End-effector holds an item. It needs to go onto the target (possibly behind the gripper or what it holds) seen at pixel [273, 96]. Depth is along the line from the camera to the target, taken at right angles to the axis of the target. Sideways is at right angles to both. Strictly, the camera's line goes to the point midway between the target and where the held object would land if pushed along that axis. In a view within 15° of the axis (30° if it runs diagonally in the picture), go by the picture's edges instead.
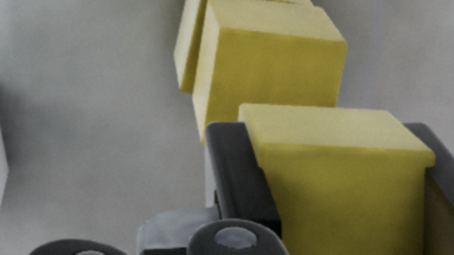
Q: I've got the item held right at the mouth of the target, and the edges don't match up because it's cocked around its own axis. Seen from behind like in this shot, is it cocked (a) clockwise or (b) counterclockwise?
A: b

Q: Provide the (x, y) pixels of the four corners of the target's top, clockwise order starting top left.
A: (219, 27), (350, 42), (326, 162), (200, 147)

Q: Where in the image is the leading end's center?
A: (308, 177)

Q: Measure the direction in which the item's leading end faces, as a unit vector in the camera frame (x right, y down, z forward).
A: [0.02, -0.12, 0.99]

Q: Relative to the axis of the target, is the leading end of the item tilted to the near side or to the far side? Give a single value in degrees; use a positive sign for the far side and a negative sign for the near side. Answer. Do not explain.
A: 8

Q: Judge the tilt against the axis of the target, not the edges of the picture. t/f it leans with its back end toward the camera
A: true

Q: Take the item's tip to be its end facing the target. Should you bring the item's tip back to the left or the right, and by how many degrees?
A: The right, 4°

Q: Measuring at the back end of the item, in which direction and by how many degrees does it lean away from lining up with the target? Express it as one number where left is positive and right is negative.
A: -4°

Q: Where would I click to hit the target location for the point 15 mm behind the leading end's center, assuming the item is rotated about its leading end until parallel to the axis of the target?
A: (325, 220)

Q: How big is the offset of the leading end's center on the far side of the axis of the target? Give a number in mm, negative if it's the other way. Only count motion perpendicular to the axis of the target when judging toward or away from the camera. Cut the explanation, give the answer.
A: 4

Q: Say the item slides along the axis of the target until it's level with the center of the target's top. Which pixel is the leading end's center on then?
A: (281, 114)

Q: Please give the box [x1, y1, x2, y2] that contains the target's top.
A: [200, 27, 350, 162]

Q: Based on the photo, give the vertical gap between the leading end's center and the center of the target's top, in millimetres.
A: 28 mm

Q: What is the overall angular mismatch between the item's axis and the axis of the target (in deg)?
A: 8°
